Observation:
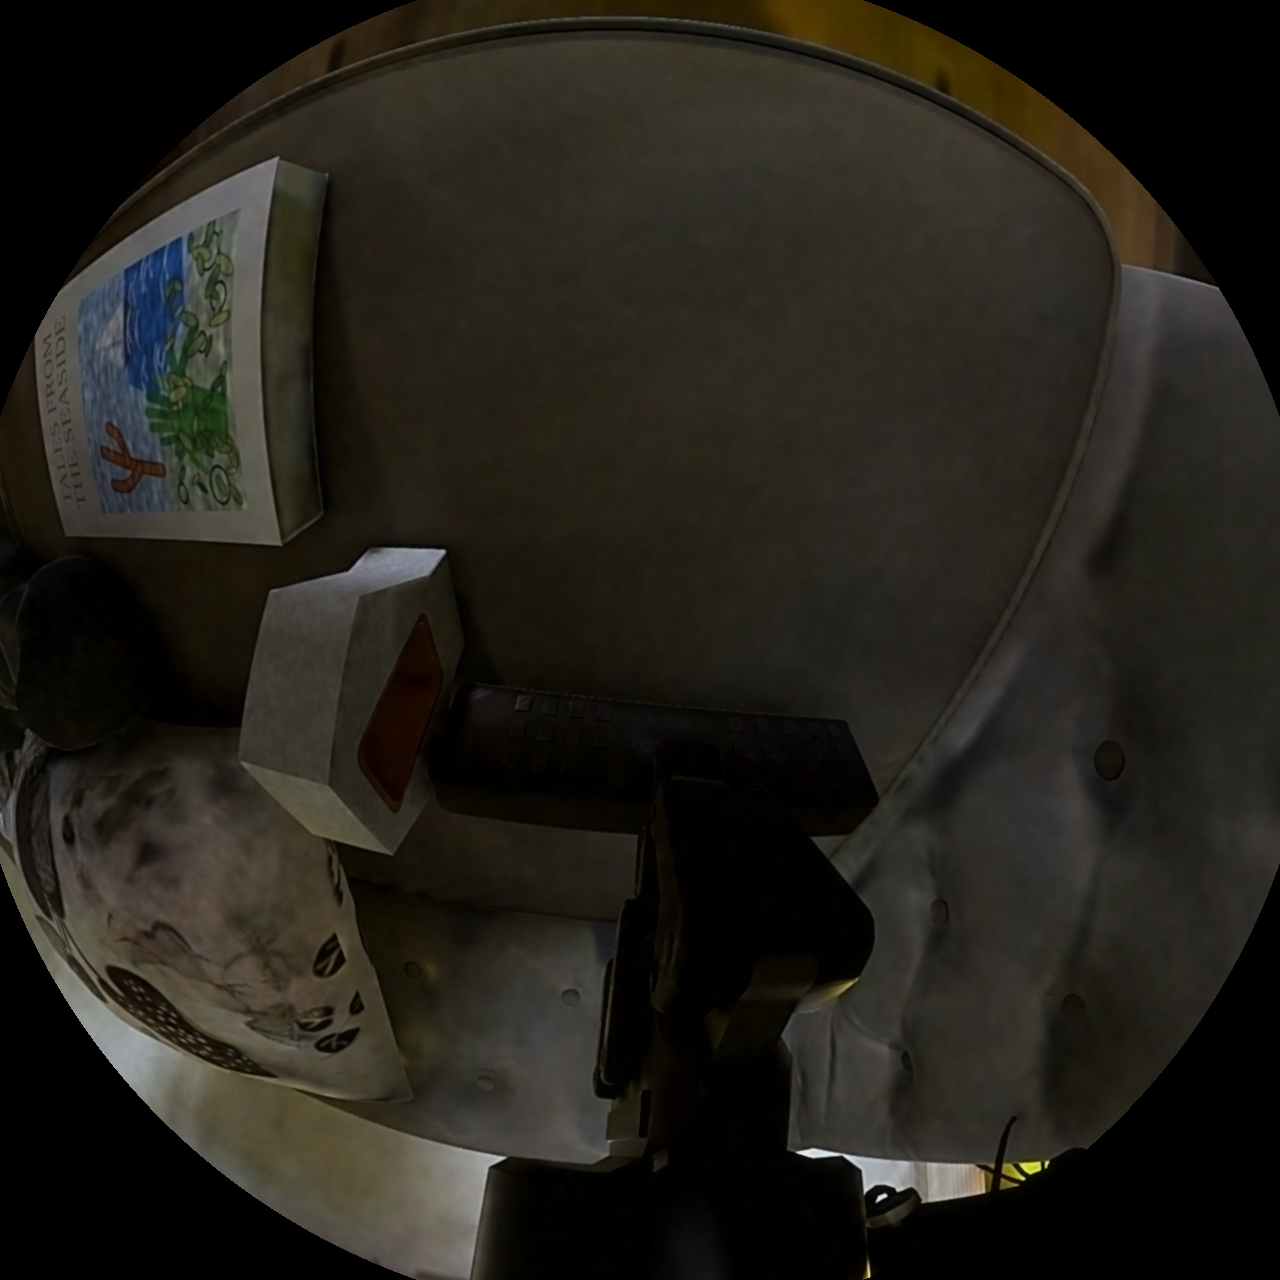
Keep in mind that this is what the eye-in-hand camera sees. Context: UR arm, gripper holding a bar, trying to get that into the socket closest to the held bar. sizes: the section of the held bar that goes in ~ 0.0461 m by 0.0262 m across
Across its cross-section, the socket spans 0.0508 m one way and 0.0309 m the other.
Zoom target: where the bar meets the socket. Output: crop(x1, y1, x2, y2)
crop(140, 450, 930, 1240)
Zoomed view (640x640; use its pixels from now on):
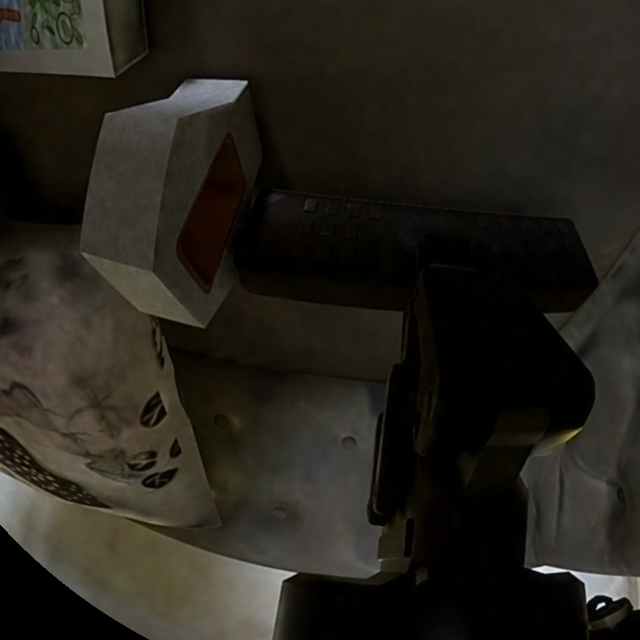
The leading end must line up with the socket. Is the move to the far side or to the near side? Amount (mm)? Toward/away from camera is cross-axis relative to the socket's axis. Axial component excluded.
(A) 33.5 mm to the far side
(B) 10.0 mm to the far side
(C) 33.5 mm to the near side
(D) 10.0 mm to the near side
C
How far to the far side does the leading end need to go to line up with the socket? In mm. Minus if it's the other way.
-33.5
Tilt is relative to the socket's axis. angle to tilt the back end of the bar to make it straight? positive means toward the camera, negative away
+3.8°
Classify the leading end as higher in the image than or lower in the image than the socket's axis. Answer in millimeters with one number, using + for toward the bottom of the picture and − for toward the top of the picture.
8.9
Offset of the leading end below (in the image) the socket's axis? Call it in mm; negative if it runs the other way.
8.9
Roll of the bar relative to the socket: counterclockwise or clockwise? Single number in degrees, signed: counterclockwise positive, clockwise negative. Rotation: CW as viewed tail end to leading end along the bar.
-8.5
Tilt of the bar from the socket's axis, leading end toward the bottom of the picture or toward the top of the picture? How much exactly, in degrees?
1.1° up
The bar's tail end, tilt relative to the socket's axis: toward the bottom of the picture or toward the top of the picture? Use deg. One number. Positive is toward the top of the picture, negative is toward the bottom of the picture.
-1.1
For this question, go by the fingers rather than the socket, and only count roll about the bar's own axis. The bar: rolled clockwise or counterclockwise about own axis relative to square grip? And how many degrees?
8.2° counterclockwise
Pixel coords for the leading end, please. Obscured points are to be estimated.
(248, 237)
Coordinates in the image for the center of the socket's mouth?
(216, 211)
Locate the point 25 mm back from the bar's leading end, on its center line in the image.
(301, 245)
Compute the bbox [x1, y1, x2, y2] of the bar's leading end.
[229, 186, 262, 292]
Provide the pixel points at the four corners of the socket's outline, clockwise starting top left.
(228, 135), (244, 187), (209, 290), (177, 246)
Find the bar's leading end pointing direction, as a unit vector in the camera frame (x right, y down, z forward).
[-0.99, -0.12, -0.11]
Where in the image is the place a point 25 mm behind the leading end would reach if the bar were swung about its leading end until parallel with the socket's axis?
(301, 244)
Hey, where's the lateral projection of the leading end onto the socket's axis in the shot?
(221, 212)
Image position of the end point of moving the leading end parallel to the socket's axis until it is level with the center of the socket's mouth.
(244, 237)
